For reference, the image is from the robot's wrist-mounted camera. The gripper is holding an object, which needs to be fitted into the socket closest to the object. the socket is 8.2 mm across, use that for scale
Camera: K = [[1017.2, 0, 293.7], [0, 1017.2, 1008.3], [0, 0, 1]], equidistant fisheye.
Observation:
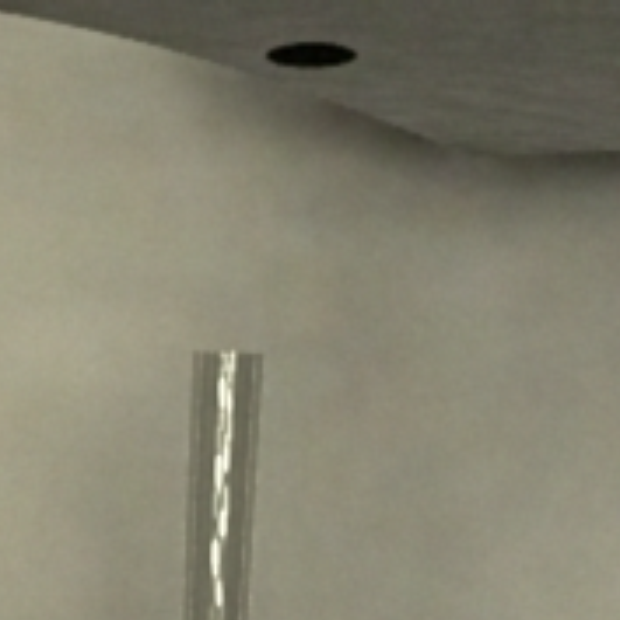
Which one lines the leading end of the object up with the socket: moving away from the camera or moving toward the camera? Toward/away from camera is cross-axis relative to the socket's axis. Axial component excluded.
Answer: away

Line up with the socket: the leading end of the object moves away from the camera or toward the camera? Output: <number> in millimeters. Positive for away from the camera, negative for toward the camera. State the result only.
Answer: +2

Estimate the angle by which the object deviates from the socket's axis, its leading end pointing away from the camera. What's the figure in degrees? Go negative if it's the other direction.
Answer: -3

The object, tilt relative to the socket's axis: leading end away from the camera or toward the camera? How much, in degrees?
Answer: toward, 3 deg

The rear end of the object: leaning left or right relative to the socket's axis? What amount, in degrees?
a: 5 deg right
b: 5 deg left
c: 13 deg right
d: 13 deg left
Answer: b

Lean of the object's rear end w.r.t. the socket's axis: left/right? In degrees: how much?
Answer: left, 5 deg
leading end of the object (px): [228, 352]
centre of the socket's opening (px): [311, 55]
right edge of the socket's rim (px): [357, 56]
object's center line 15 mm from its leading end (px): [220, 508]
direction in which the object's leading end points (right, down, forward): [0.07, -0.80, -0.60]
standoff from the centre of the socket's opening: 30 mm
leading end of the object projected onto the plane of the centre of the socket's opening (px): [220, 51]
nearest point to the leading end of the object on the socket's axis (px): [316, 351]
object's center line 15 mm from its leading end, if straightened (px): [233, 509]
